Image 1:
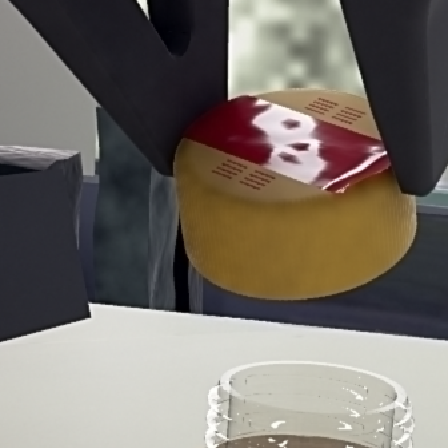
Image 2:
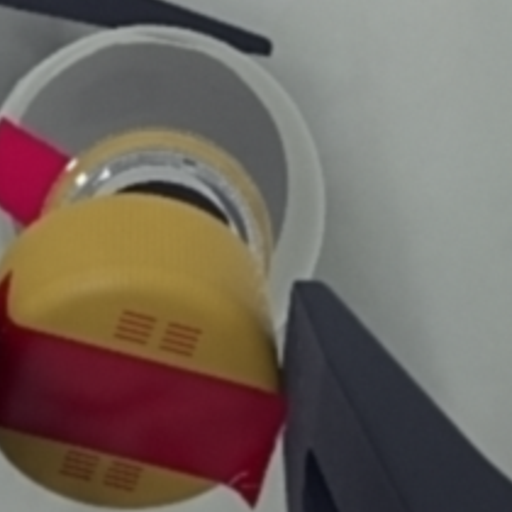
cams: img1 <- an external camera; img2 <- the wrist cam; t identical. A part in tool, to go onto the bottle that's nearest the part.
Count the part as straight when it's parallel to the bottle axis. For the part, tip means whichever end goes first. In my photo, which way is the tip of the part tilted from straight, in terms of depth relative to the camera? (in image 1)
Away from the camera
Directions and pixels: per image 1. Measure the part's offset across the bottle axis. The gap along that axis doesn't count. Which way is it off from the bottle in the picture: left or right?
Left
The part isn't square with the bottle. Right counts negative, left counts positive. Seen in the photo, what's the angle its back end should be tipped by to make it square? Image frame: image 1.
-8°
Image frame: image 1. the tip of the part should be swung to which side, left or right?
left
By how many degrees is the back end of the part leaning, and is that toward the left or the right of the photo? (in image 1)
8°, toward the left.
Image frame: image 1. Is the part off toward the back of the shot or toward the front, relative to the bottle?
Toward the back
